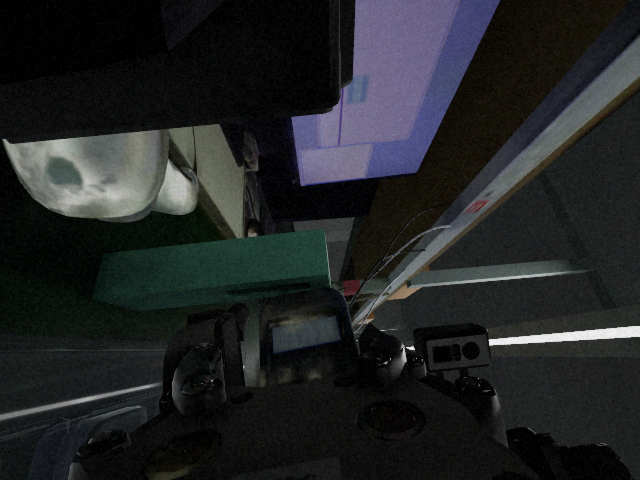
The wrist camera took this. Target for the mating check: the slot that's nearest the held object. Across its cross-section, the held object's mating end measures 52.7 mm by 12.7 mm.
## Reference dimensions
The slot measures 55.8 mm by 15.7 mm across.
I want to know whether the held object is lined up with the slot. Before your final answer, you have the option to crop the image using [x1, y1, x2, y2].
[130, 150, 440, 460]
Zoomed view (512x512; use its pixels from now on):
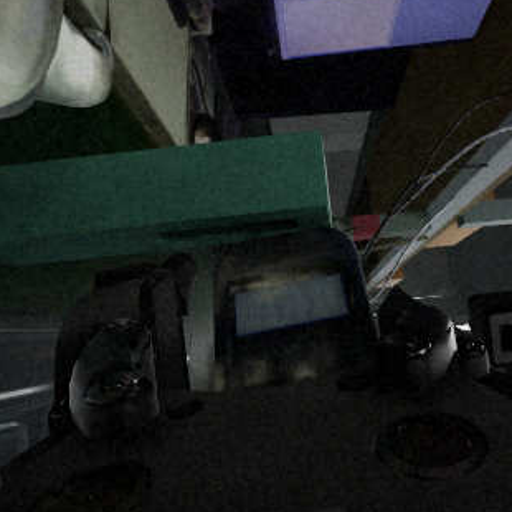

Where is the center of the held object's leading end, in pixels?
[282, 237]

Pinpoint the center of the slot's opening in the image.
[224, 231]

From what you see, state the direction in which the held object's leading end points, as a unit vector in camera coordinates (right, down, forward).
[-0.15, -0.76, 0.63]

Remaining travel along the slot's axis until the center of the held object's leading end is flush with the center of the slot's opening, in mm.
4 mm

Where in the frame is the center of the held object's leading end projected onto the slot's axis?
[224, 240]

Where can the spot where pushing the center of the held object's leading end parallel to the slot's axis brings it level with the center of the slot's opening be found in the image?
[282, 228]

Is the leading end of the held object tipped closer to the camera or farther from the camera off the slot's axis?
Farther

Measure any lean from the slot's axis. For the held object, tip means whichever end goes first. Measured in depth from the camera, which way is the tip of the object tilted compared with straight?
Away from the camera

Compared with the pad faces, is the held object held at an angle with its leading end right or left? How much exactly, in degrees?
1° left

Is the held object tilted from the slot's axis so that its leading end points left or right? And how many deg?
2° left

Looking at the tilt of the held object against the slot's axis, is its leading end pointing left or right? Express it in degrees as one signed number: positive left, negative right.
2

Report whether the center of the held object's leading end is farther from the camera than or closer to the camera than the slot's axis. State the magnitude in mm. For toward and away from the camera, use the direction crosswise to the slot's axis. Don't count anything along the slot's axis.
Unclear from this view: probably between 4 mm closer and 7 mm farther. I'd look again from closer, or from another side.

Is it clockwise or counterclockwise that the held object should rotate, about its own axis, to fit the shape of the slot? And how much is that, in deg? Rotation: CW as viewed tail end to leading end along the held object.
0°

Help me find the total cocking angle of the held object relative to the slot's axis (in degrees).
15
